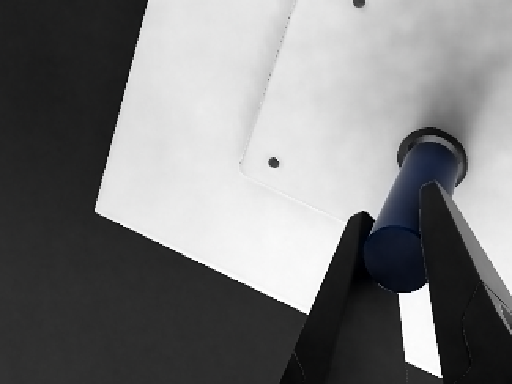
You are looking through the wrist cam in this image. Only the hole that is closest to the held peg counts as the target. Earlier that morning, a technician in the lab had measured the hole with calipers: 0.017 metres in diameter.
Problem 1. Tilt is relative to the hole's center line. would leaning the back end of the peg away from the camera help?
yes
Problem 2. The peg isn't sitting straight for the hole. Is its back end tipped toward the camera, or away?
Toward
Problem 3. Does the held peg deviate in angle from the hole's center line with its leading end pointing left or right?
Right
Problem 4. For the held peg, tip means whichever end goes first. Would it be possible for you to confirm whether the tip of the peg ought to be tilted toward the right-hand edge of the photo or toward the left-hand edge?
It ought to be tilted toward the left-hand edge.
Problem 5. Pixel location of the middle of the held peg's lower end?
[431, 166]
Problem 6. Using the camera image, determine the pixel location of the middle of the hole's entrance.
[432, 161]
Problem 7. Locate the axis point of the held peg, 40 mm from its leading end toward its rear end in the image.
[405, 238]
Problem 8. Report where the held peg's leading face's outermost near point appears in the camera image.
[438, 142]
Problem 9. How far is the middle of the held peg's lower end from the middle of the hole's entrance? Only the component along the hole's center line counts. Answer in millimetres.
2.5 mm
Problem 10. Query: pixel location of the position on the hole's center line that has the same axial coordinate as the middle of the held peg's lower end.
[430, 165]
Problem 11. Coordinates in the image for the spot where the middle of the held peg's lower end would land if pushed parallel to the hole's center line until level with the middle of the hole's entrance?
[432, 162]
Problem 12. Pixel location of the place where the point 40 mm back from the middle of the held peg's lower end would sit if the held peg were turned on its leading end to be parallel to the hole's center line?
[407, 252]
